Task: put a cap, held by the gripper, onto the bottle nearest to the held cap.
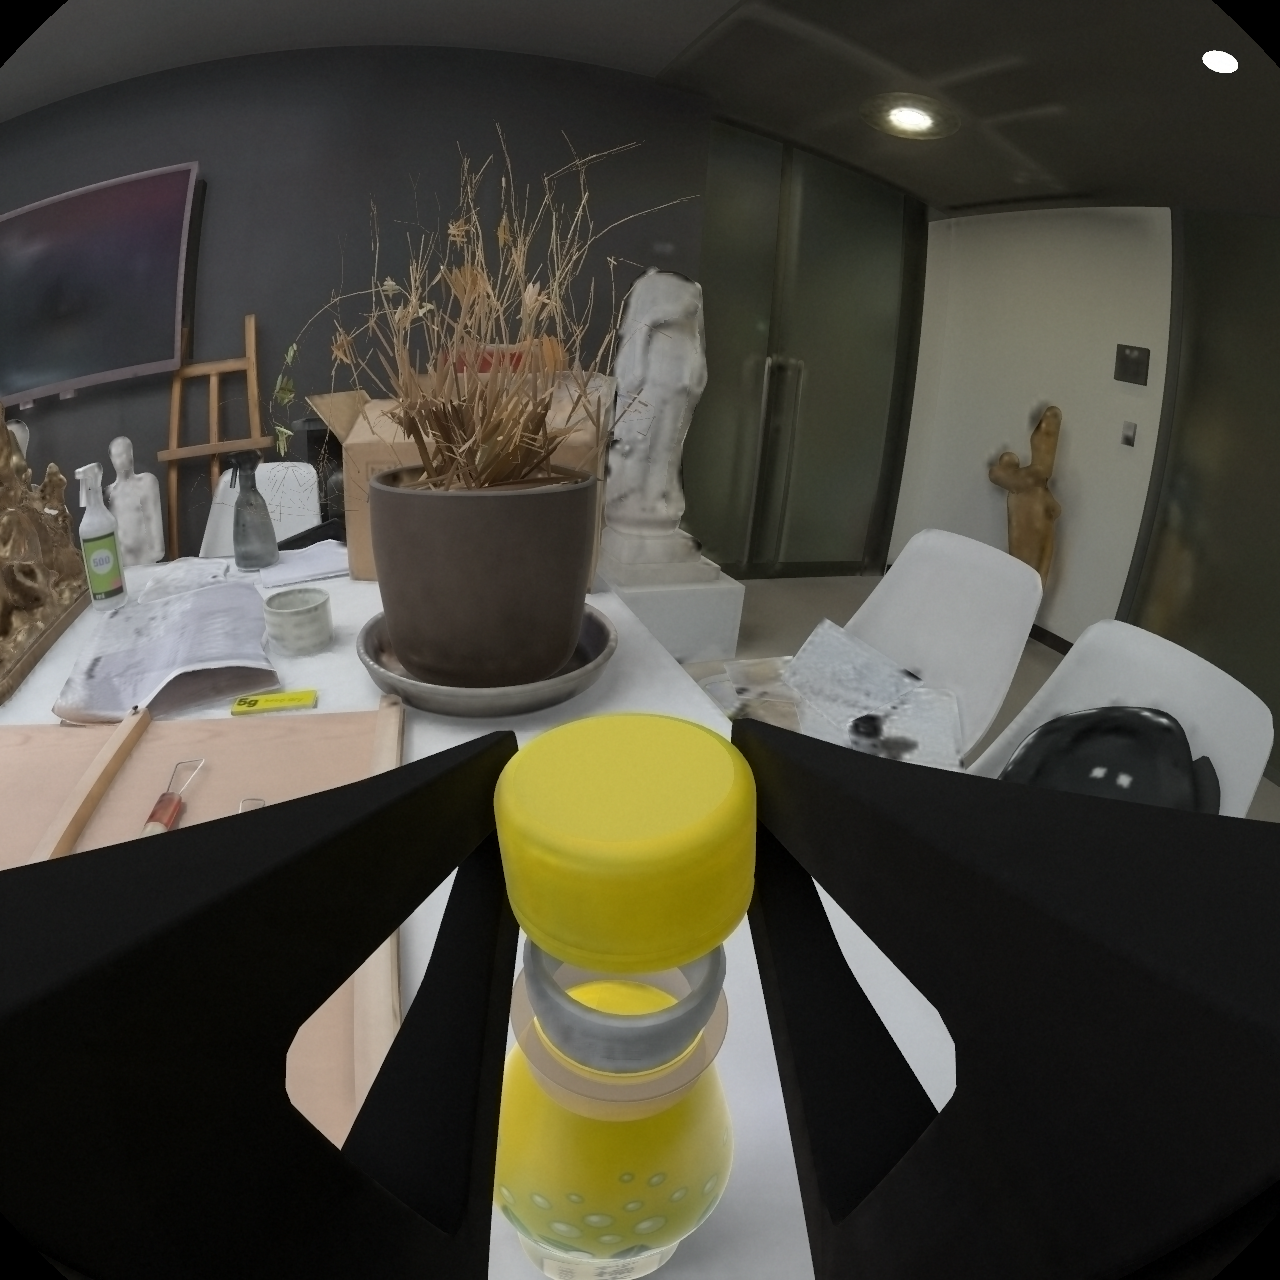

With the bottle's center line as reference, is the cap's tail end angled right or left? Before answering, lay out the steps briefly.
Leading end at (631, 882)
10 mm back along its center line: (626, 823)
If it were straight, that would be at (636, 825)
The difference has a component of 10.1 px left
At about 8.46 px/mm, that's 10.1 / 8.46 = 1.2 mm
Its tail end leans asin(1.2 / 10) = 7° that way, so its leading end points right
Answer: Left
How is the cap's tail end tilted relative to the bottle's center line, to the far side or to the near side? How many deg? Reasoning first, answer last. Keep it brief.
Leading end at (631, 882)
10 mm back along its center line: (626, 823)
If it were straight, that would be at (636, 825)
The difference has a component of 1.3 px to the far side
At about 5.51 px/mm, that's 1.3 / 5.51 = 0.2 mm
Its tail end leans asin(0.2 / 10) = 1° that way, so its leading end points to the near side
Answer: Far side, 1 degree
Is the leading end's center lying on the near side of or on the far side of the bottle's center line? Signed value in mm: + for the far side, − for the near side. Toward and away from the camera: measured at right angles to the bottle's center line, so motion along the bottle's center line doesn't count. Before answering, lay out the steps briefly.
Leading end at (631, 882), bottle at (626, 946)
Gap along the axis ≈ 7.3 mm
Pushed straight on, it lands at (627, 917)
Its miss has a component of 28.6 px to the far side
Scale that way ≈ 5.68 px/mm
Offset = 28.6 / 5.68 = 5.0 mm
Answer: 5.0
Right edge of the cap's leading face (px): (752, 881)
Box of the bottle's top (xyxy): [527, 877, 723, 1029]
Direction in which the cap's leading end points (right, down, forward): [0.04, 0.93, 0.37]
